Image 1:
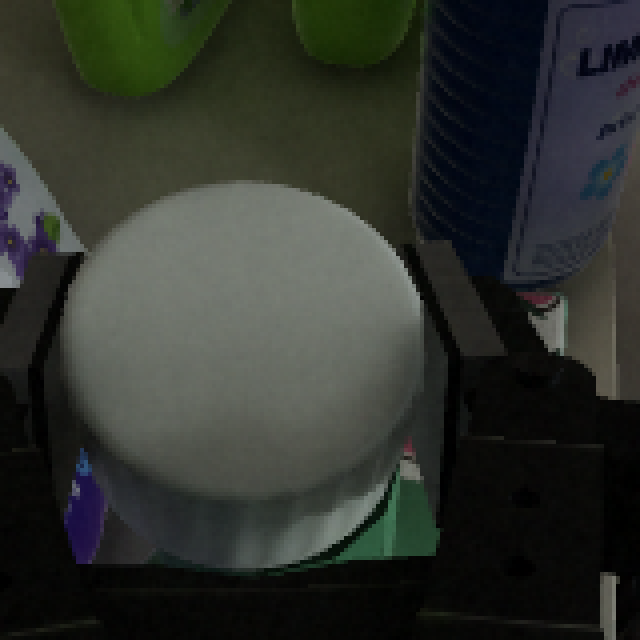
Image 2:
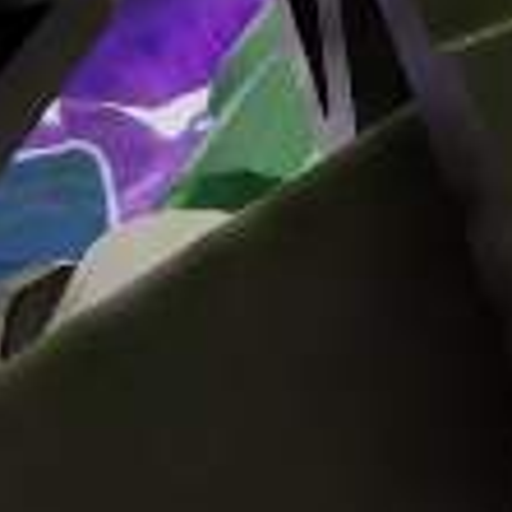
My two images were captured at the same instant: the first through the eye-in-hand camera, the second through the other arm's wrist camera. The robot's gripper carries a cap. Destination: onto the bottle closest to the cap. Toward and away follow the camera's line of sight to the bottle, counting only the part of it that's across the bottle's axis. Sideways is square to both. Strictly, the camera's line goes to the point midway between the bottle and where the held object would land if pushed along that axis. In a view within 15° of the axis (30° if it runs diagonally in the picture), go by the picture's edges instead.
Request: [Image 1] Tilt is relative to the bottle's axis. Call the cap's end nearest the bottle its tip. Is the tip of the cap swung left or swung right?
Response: It's swung left.

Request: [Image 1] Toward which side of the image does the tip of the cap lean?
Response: Left

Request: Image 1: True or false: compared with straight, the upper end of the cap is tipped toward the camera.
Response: True

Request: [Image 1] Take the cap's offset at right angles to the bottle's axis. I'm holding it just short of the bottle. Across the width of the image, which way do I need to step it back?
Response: To the right.

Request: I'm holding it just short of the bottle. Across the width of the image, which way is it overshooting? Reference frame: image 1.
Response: To the left.
